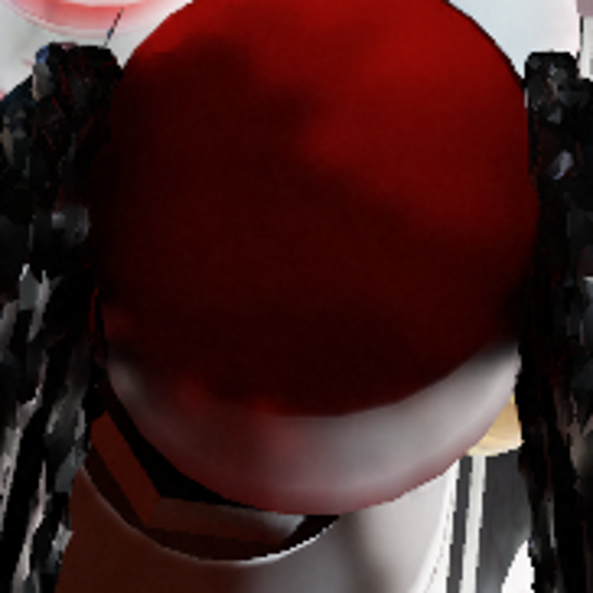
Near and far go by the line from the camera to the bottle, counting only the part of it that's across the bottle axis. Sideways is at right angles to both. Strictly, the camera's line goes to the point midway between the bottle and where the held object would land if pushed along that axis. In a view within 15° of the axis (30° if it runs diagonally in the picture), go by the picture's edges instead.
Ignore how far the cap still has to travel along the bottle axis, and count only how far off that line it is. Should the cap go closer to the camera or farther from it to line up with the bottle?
Closer
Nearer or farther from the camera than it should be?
farther
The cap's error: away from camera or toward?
Away from the camera.
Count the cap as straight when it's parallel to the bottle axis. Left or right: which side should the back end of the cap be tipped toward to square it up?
Right
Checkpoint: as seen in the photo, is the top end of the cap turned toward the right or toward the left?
left
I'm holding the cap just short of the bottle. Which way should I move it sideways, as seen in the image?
Left.
